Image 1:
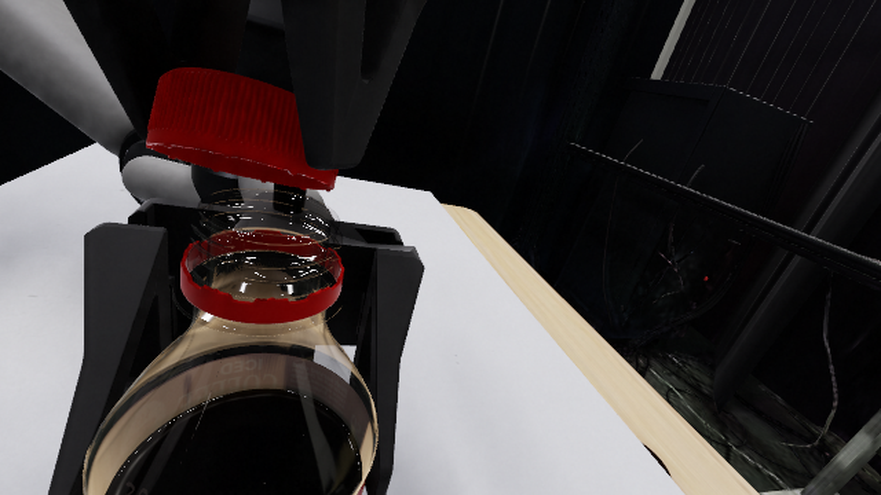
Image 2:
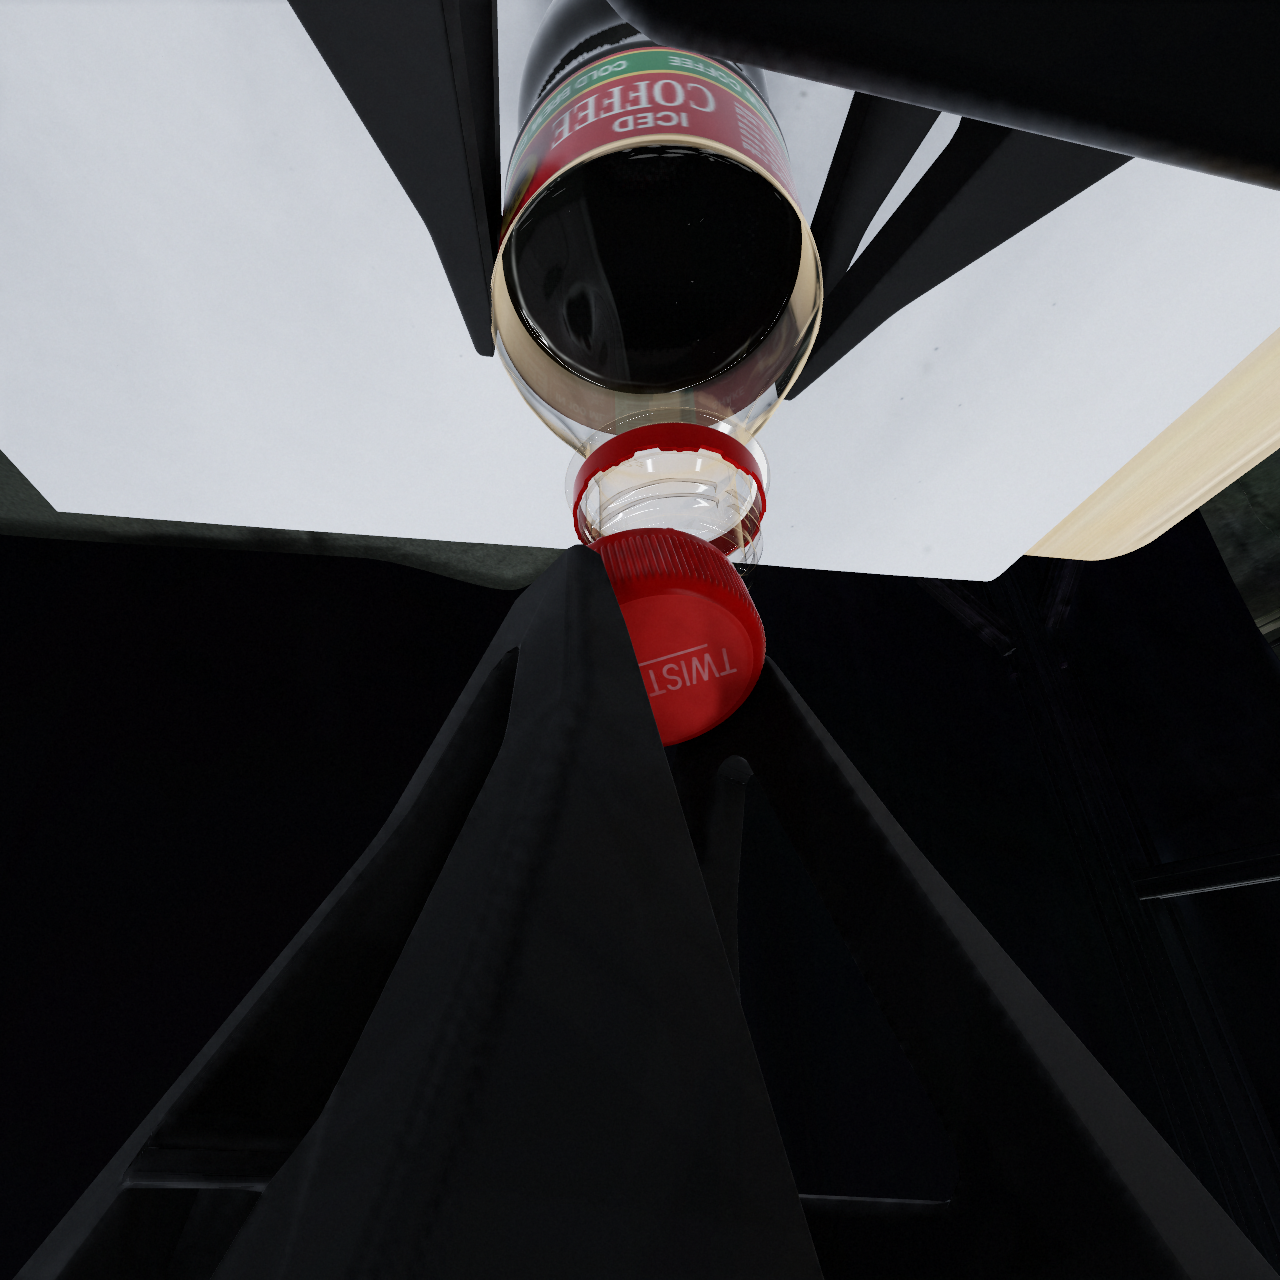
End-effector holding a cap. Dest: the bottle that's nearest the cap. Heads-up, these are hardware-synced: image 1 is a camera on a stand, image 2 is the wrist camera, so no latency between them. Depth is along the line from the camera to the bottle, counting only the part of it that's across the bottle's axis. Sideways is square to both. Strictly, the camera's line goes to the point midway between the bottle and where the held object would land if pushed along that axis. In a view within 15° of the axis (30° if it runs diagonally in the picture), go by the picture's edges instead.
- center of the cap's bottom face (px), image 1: (248, 173)
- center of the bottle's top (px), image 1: (274, 210)
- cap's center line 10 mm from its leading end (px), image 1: (259, 118)
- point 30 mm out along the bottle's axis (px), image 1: (290, 39)
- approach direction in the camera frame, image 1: [-0.26, 0.89, 0.38]
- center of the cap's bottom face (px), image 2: (642, 619)
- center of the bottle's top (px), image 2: (673, 577)
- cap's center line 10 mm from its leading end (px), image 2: (654, 663)
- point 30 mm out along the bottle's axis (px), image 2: (686, 775)
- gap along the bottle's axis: 6.9 mm
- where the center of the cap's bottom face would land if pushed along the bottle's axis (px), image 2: (640, 579)
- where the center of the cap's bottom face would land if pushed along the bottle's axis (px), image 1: (246, 208)

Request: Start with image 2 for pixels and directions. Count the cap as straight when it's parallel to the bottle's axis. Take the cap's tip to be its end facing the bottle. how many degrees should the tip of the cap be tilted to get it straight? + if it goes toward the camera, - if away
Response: +22°

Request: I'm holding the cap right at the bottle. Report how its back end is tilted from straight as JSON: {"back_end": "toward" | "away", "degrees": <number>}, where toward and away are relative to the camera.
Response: {"back_end": "toward", "degrees": 22}

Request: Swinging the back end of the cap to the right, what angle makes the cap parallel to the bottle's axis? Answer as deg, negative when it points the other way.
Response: -9

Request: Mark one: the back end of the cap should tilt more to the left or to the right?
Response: left

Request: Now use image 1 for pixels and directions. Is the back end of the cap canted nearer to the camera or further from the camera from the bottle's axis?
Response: further
